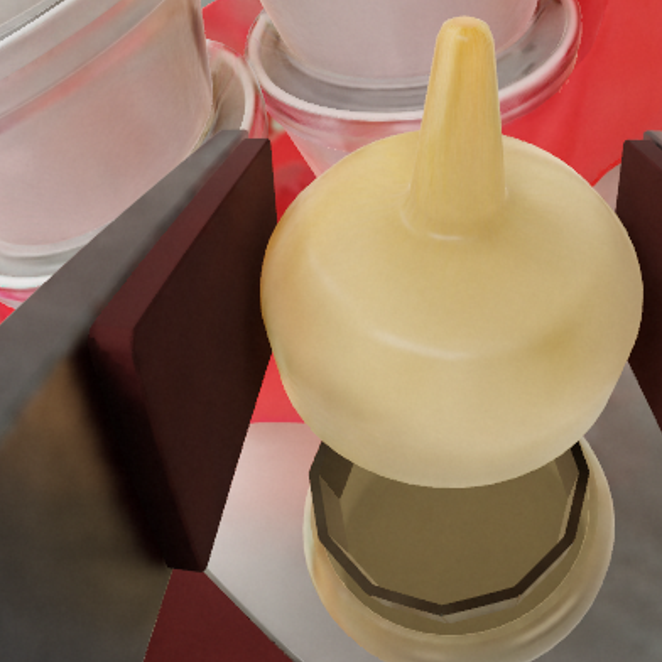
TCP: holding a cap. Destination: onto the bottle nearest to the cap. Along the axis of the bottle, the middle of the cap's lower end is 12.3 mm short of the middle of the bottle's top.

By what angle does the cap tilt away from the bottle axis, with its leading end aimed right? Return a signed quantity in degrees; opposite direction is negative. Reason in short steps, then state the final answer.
Leading end at (448, 330)
30 mm back along its center line: (460, 134)
If it were straight, that would be at (422, 152)
The difference has a component of 42.2 px right
At about 11.36 px/mm, that's 42.2 / 11.36 = 3.7 mm
Its rear end leans asin(3.7 / 30) = 7° that way, so its leading end points left
Answer: -7
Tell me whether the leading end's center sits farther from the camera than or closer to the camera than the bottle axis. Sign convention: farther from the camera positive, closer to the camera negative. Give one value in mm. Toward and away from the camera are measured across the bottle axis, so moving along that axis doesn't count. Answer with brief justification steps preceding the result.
Leading end at (448, 330), bottle at (446, 476)
Gap along the axis ≈ 12.3 mm
Pushed straight on, it lands at (455, 375)
Its miss has a component of 97.8 px farther from the camera
Scale that way ≈ 6.77 px/mm
Offset = 97.8 / 6.77 = 14.4 mm
Answer: 14.4
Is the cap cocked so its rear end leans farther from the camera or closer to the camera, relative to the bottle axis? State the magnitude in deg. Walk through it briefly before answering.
If it were straight, the cap would be seen about 31° from end-on
It's seen about 35° from end-on
Its rear end leans 35 - 31 = 4° farther from the camera, so its leading end points closer to the camera
Answer: farther, 4 deg
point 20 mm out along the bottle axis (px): (432, 417)
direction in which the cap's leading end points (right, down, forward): [0.02, 0.73, 0.68]
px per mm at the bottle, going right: 7.8
